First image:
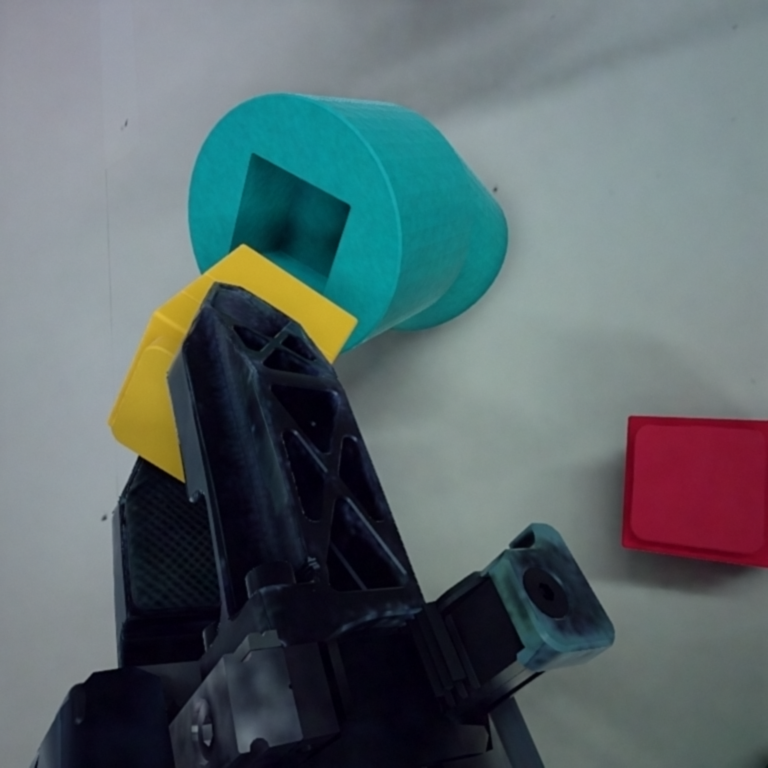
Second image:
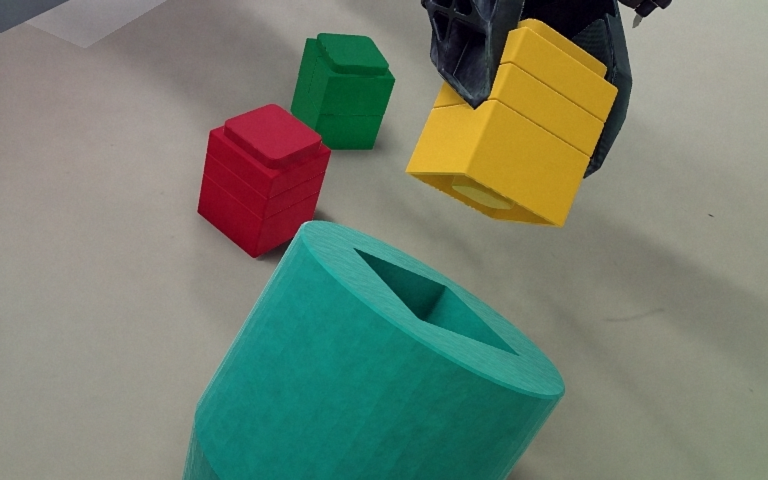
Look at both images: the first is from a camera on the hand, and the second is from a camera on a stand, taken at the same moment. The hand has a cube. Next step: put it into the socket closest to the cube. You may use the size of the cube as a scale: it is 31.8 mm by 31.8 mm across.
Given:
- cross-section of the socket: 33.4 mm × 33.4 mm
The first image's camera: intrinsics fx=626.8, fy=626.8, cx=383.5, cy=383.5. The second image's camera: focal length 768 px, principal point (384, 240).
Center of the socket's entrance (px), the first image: (284, 236)
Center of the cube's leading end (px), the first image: (272, 331)
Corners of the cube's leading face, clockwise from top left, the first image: (242, 242), (358, 320), (299, 408), (194, 341)
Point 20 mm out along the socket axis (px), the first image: (235, 247)
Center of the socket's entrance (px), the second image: (434, 300)
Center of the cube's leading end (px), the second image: (480, 198)
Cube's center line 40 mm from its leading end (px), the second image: (538, 60)
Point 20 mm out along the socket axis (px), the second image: (480, 229)
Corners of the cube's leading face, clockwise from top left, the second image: (403, 172), (463, 172), (563, 228), (494, 220)
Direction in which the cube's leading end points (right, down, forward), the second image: [-0.39, 0.91, -0.09]
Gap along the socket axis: 0.0243 m
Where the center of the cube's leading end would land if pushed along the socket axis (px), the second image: (431, 277)
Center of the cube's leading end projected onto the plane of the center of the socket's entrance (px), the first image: (327, 308)
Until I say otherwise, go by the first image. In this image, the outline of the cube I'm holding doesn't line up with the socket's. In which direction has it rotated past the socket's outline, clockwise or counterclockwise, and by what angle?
Clockwise, 13°.
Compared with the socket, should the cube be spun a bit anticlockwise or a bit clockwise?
anticlockwise
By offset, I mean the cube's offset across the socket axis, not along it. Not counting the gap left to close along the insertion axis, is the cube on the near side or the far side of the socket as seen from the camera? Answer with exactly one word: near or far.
near
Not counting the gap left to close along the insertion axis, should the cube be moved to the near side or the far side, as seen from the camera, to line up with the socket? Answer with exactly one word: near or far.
far
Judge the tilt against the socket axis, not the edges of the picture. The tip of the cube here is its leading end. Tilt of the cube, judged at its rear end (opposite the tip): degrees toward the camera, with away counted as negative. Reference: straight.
11°
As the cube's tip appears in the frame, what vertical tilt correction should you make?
Tip tilted down
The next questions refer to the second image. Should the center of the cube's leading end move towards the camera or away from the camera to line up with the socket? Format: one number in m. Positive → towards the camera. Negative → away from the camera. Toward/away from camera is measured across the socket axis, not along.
0.0226
